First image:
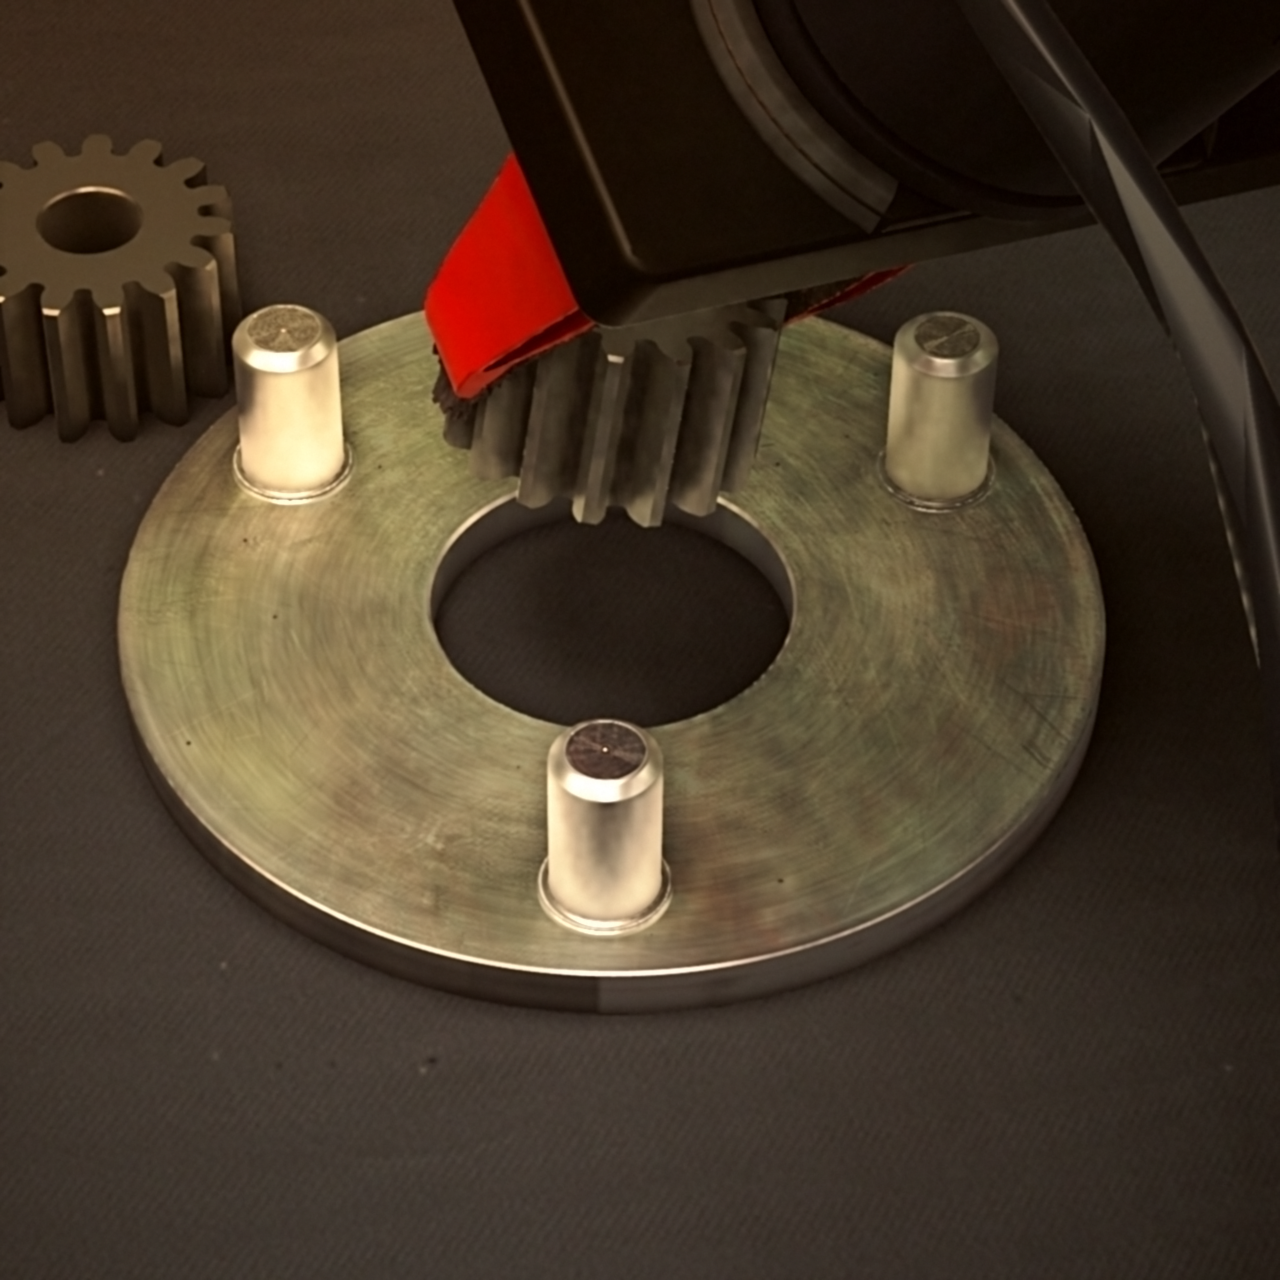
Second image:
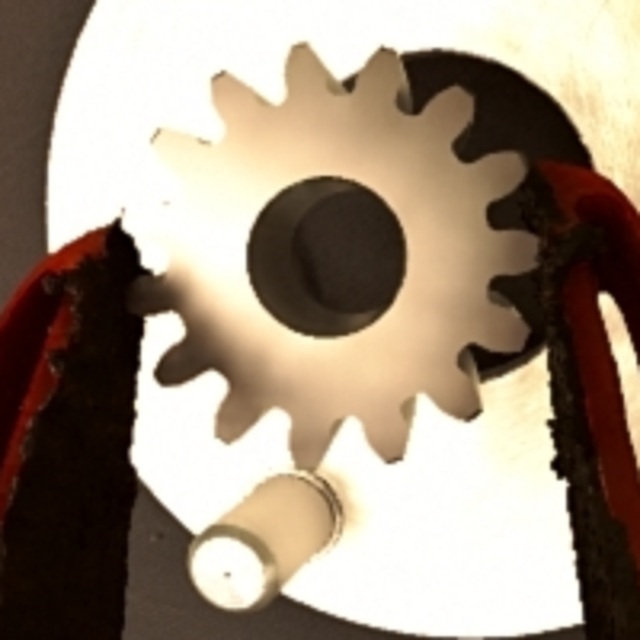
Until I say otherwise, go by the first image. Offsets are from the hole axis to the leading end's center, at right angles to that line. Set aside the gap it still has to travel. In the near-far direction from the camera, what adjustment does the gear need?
Move it farther from the camera.
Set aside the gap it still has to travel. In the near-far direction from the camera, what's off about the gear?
It's too near the camera.
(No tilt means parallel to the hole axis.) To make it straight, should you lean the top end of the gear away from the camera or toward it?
toward
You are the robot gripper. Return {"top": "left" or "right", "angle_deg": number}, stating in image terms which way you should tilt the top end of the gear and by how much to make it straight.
{"top": "left", "angle_deg": 8}
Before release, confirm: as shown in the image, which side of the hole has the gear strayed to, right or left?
Left
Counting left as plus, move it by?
-2.0 mm
